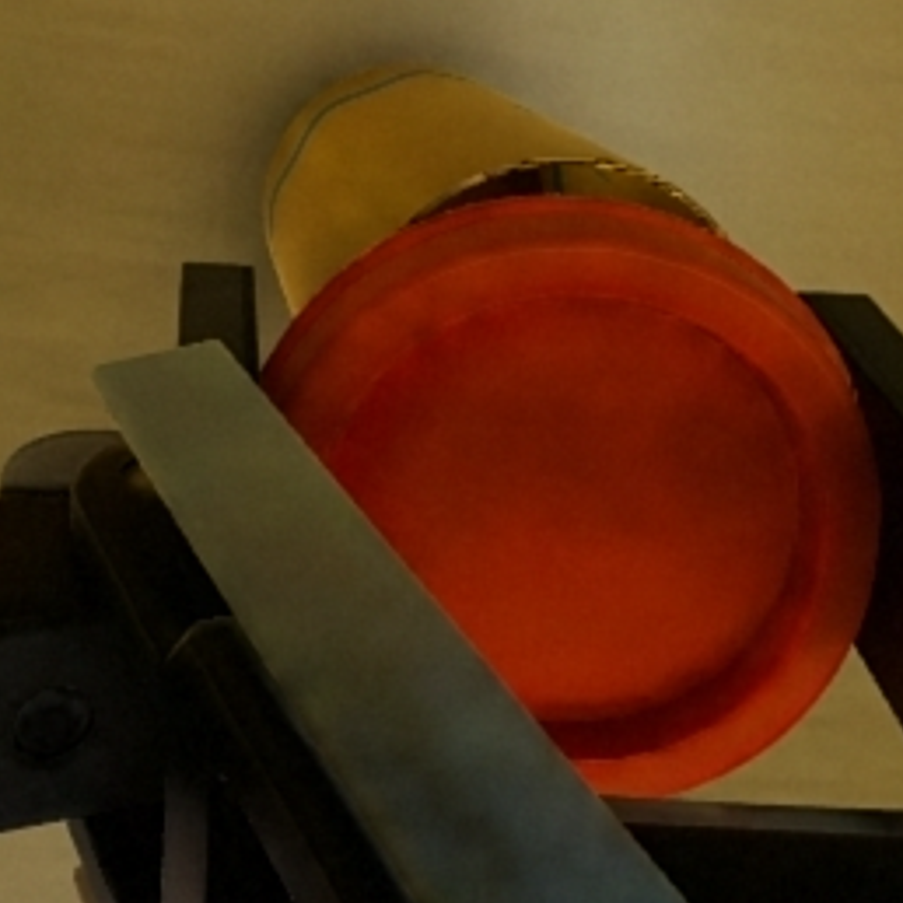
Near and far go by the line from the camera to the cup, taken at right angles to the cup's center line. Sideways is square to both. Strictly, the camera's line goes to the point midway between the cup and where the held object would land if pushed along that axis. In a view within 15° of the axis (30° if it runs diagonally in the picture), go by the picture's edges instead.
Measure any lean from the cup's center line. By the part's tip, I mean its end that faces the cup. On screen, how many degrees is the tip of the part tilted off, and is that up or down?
10°, up
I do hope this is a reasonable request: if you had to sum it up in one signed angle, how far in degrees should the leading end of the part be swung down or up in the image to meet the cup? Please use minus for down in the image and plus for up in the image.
-10°
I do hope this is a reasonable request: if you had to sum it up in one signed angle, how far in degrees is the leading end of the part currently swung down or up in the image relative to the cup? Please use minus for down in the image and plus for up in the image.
+10°
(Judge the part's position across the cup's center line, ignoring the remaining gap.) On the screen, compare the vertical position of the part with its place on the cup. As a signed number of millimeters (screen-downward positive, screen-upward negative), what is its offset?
+8.0 mm
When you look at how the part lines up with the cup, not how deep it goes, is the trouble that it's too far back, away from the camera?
No
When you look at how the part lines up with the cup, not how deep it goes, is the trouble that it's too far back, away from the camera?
No
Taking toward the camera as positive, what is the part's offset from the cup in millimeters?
8.3 mm
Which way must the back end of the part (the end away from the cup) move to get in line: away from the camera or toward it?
Away from the camera
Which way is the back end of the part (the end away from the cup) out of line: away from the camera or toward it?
Toward it
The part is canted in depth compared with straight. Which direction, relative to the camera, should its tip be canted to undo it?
Toward the camera
